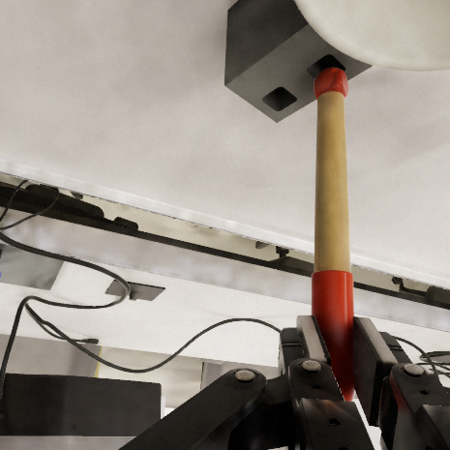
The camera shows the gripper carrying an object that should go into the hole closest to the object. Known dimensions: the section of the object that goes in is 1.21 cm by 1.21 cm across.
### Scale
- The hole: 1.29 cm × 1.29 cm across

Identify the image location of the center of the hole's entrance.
[325, 69]
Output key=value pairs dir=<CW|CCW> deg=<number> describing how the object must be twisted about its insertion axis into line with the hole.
dir=CCW deg=14.5
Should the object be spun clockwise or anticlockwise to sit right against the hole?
anticlockwise
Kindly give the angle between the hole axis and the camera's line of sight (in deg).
46.2°
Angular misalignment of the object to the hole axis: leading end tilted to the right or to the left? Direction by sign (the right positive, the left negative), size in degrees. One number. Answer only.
+2.7
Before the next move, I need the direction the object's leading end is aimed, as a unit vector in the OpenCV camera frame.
[0.05, -0.98, 0.21]
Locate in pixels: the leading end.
[331, 73]
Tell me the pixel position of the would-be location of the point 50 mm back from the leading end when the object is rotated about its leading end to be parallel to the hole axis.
[337, 175]
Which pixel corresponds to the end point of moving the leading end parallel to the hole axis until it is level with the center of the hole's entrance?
[330, 69]
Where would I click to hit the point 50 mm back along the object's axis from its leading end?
[331, 184]
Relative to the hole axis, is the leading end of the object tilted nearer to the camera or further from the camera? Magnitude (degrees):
Nearer, 8.3°
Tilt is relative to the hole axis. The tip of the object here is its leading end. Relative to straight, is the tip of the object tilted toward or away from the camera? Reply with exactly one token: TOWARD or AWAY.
TOWARD
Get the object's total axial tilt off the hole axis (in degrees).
8.7°
